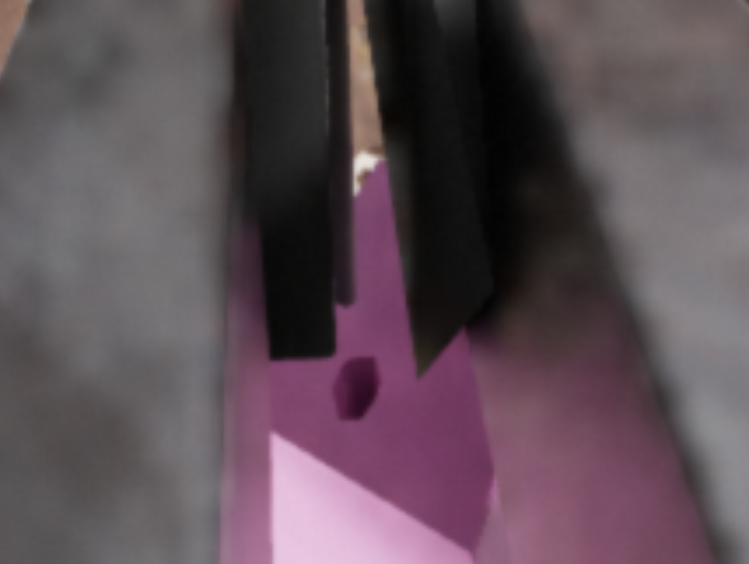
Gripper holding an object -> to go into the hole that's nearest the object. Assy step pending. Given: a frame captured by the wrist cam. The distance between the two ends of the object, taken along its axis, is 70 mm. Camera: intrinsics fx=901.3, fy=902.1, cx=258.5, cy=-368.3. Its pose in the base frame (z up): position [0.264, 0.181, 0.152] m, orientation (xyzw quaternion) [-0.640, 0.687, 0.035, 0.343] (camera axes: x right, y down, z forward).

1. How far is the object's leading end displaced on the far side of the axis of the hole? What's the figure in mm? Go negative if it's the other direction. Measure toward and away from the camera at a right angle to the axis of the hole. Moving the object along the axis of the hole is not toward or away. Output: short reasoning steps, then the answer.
Leading end at x=350, y=302, hole at x=355, y=386
Gap along the axis ≈ 10.5 mm
Pushed straight in, it lands at x=356, y=405
Its miss has a component of 18.7 px to the near side
Scale that way ≈ 11.99 px/mm
Offset = 18.7 / 11.99 = 1.6 mm
Answer: -1.6
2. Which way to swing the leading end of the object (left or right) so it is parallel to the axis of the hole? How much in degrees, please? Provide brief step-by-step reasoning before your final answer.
Leading end at x=350, y=302
20 mm back along its center line: x=334, y=95
If it were straight, that would be at x=338, y=89
The difference has a component of 3.7 px left
At about 12.83 px/mm, that's 3.7 / 12.83 = 0.3 mm
Its back end leans asin(0.3 / 20) = 1° that way, so its leading end points right
Answer: Left, 1°
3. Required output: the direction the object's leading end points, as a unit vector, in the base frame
[-0.78, 0.21, -0.59]
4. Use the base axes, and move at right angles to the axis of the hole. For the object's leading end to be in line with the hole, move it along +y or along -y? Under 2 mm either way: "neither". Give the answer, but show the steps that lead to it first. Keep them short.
Move right ≈ 0.0 mm, along [0.08, -0.89, -0.45]
Move to the far side ≈ 1.6 mm, along [0.60, 0.40, -0.69]
y: 0.0 × -0.89 + 1.6 × 0.4 = 0.6 mm
Answer: neither
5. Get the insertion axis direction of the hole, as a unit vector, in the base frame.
[-0.80, 0.21, -0.57]
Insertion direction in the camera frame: [0.07, 0.98, 0.20]
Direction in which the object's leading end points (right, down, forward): [0.08, 0.97, 0.23]
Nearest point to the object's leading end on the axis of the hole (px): x=350, y=285
